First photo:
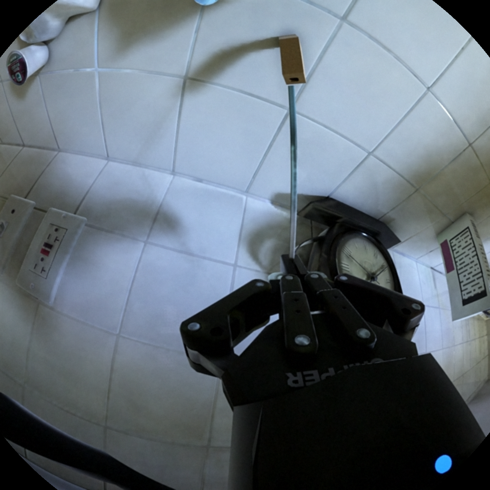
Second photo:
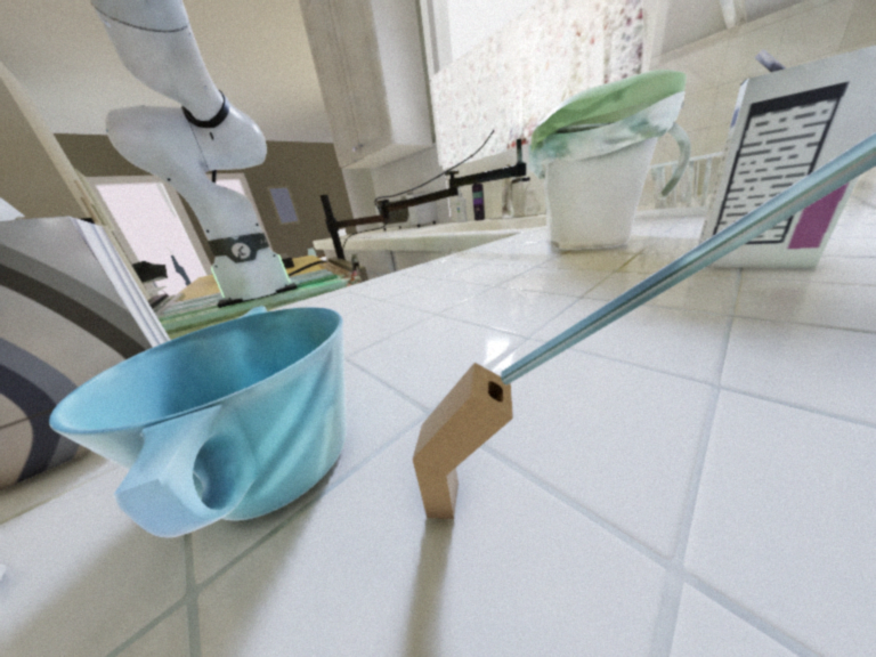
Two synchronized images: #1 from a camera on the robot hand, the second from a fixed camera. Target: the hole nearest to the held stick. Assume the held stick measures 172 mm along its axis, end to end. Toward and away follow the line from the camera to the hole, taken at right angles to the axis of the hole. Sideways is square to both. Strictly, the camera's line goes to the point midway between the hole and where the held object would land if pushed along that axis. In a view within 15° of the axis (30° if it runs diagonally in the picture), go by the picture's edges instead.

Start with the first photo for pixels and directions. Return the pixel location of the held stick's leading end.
(291, 86)

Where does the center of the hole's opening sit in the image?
(293, 79)

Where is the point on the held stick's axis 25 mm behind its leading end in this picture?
(293, 119)

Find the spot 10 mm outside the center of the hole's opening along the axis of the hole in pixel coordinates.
(294, 90)

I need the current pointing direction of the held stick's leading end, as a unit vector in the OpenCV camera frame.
[-0.03, -0.93, -0.35]

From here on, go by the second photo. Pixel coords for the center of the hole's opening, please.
(495, 391)

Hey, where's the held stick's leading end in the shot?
(504, 377)

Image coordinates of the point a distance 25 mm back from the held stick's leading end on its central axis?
(590, 324)

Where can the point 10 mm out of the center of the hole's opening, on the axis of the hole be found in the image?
(517, 369)

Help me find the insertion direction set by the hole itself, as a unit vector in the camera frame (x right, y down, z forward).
[-0.47, 0.70, 0.53]

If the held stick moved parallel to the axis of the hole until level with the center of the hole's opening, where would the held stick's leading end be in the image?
(489, 392)

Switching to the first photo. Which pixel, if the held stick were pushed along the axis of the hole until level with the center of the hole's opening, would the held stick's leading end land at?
(290, 78)

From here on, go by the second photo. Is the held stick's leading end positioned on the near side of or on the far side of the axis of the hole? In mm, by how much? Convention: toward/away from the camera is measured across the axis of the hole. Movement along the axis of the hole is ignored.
2.7 mm to the near side

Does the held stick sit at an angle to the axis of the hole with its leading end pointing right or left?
Left

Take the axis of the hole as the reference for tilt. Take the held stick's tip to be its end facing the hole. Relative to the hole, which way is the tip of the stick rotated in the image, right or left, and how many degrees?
Left, 12 degrees

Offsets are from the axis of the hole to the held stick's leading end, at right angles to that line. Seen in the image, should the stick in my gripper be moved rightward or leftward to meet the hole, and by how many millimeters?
Rightward, 0.9 mm

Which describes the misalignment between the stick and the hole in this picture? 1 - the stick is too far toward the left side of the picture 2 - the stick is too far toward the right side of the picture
1

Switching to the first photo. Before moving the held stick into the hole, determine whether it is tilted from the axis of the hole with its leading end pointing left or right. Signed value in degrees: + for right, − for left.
1

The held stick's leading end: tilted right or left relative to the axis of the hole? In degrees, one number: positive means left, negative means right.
-1
